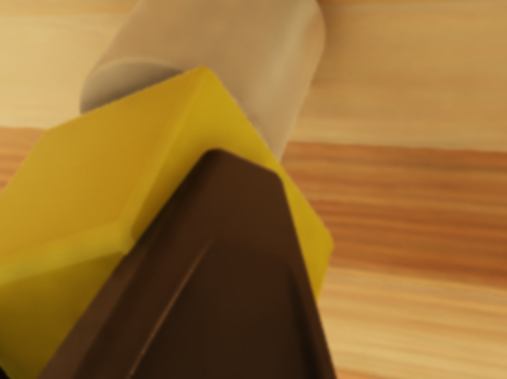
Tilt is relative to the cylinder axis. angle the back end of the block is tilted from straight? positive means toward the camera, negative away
+6°
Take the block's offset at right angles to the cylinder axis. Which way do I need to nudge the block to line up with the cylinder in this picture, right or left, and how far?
Left, 4.0 mm
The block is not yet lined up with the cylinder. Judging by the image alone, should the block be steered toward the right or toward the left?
Toward the left
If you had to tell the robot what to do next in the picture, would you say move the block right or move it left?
I'd say move it left.
